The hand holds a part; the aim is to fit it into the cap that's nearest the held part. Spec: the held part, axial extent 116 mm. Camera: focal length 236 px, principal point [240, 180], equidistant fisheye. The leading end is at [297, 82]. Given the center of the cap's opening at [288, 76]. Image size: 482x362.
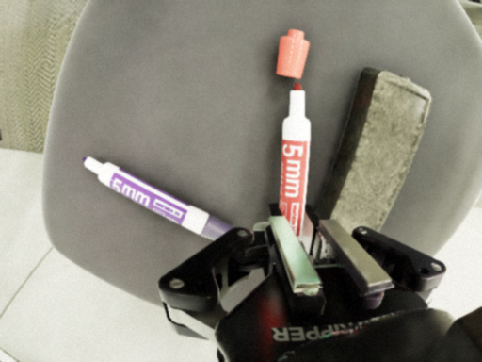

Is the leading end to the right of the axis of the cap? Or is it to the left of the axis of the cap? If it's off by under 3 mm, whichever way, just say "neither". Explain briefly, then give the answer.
Leading end at [297, 82], cap at [288, 76]
Gap along the axis ≈ 2.7 mm
Pushed straight in, it lands at [298, 78]
Its miss has a component of 10.0 px to the right
Scale that way ≈ 1.63 px/mm
Offset = 10.0 / 1.63 = 6.1 mm
Final answer: Right
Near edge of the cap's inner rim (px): [288, 76]
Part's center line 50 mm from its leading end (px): [295, 162]
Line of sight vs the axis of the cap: 89°
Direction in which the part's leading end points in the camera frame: [-0.01, -0.95, -0.31]
